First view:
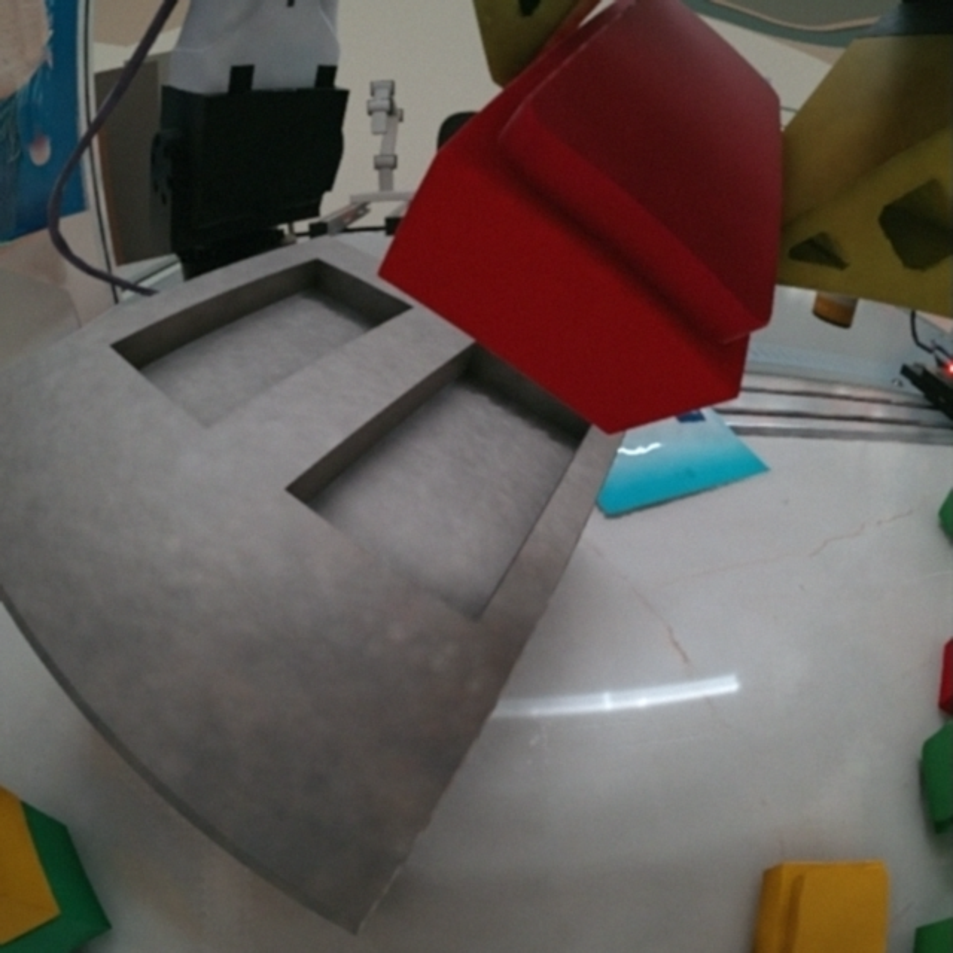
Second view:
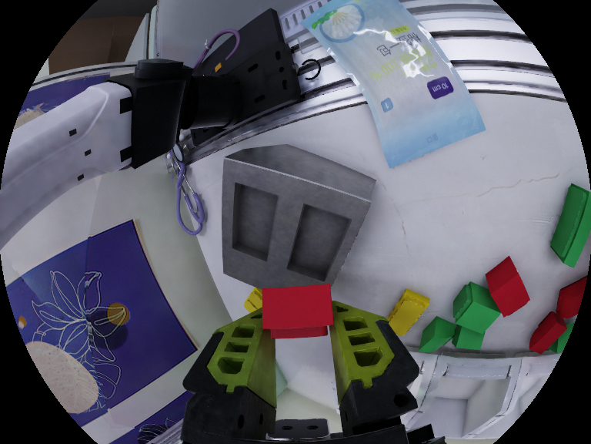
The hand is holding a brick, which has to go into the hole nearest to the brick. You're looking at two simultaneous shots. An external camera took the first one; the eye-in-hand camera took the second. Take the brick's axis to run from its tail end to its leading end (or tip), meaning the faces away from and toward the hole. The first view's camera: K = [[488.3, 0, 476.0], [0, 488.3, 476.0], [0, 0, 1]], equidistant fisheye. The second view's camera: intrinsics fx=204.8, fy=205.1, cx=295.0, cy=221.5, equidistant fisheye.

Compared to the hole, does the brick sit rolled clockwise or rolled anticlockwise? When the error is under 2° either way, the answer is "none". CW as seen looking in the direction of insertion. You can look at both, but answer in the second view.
Anticlockwise
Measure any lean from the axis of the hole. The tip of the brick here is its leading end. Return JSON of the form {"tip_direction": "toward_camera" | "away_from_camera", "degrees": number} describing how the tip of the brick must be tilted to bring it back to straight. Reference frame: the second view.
{"tip_direction": "away_from_camera", "degrees": 28}
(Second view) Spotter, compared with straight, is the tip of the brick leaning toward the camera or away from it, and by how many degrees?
Toward the camera, 28°
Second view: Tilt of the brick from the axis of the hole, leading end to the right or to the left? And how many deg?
Left, 22°
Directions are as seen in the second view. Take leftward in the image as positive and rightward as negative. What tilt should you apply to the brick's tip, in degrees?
-22°
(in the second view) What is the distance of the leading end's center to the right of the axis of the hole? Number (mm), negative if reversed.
0.2
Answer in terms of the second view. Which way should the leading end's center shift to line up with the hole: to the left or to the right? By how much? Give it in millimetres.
Left, 0.2 mm
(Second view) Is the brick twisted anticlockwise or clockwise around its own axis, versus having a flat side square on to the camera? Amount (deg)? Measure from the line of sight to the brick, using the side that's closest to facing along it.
Anticlockwise, 3°
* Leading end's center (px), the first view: [590, 194]
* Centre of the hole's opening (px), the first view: [476, 441]
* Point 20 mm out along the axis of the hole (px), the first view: [513, 359]
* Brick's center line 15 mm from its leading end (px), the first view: [658, 134]
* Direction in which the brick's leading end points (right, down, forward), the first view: [-0.39, 0.11, 0.91]
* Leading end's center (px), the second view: [299, 296]
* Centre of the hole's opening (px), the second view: [315, 247]
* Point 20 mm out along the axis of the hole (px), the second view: [310, 264]
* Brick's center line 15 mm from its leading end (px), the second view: [301, 320]
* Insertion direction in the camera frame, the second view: [0.27, -0.49, 0.83]
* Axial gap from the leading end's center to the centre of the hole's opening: 50.9 mm
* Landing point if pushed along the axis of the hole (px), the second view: [315, 247]
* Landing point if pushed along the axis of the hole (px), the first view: [477, 442]
